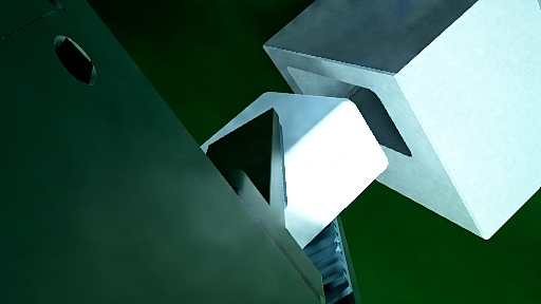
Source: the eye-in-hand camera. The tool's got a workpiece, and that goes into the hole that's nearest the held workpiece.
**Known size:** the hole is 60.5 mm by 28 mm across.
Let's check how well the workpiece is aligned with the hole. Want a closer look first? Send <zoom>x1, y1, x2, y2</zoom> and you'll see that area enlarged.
<zoom>220, 0, 440, 220</zoom>
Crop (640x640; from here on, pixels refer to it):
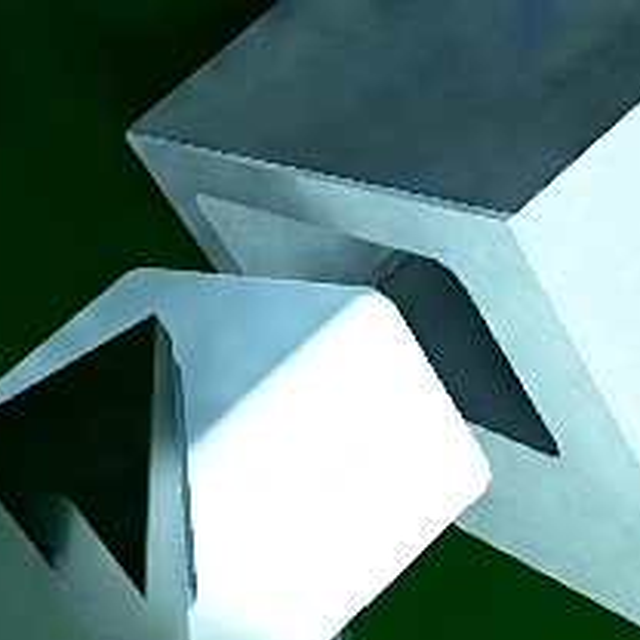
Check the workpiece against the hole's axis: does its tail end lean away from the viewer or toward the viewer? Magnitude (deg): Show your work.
If it were straight, the workpiece would be seen about 75° from end-on
It's seen about 69° from end-on
Its tail end leans 75 - 69 = 6° toward the viewer, so its leading end points away from the viewer
Answer: 6° toward
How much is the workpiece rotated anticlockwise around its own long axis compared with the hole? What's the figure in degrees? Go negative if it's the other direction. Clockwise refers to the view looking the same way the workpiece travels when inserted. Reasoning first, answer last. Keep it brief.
Across its leading end, its midline runs from (247,269) to (352,434)
Matched to the hole, that would run from (251,269) to (347,432)
So it's rolled about 5° anticlockwise
Answer: 5
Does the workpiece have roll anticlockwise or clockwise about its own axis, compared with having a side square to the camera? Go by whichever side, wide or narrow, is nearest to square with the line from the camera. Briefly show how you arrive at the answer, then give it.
Across its leading end, its midline runs from (247,269) to (352,434)
Square to the camera, that would run from (230,275) to (372,432)
So it's rolled about 25° clockwise
Answer: clockwise
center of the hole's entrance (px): (356,312)
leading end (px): (301,353)
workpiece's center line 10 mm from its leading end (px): (241,407)
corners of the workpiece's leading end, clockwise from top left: (140,260), (392,281), (505,472), (237,405)
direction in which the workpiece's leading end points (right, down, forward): [0.73, -0.64, 0.25]
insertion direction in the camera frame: [0.74, -0.66, 0.14]
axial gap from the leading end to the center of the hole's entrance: 8.6 mm
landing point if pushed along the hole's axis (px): (353,307)
